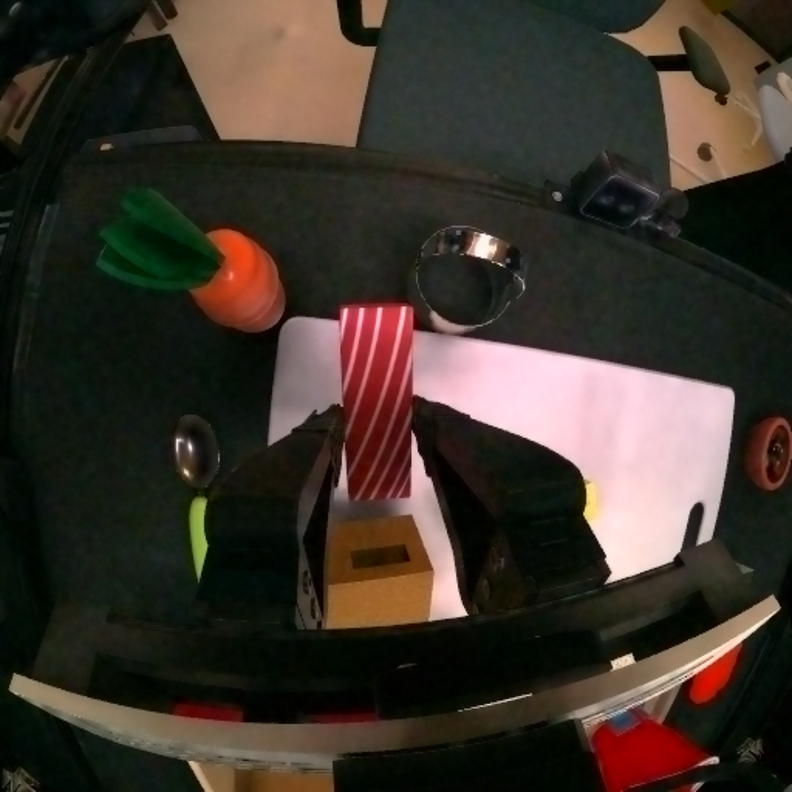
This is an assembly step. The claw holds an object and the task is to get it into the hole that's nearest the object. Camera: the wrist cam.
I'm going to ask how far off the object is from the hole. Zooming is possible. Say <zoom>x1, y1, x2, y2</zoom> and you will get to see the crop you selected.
<zoom>170, 240, 620, 690</zoom>
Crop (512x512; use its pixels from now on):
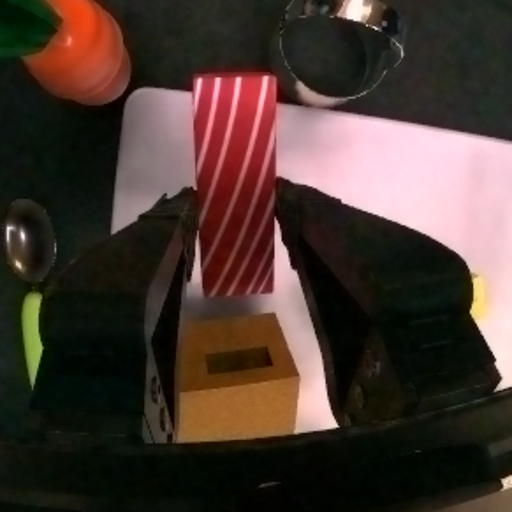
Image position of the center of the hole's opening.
(238, 360)
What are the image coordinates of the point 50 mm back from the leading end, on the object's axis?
(234, 156)
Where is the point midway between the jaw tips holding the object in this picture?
(234, 187)
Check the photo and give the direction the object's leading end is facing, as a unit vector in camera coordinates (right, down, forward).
[0.00, 0.94, 0.35]
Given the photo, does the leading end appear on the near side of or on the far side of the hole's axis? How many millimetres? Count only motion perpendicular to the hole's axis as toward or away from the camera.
far side, 0.4 mm
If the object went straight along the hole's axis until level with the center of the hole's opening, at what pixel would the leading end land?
(238, 359)
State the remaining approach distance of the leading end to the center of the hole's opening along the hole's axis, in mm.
37.3 mm
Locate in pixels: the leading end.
(237, 288)
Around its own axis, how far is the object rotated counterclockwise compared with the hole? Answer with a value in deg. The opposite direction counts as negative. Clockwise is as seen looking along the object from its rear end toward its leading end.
-3
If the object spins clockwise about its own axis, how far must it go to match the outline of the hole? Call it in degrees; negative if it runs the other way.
-3
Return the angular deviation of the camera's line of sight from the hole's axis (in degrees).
44°
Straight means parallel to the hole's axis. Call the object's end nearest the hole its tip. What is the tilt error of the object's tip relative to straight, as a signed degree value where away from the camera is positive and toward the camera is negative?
-2°
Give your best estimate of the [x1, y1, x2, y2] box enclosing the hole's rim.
[204, 346, 273, 374]
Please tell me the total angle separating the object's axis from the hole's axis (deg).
2°
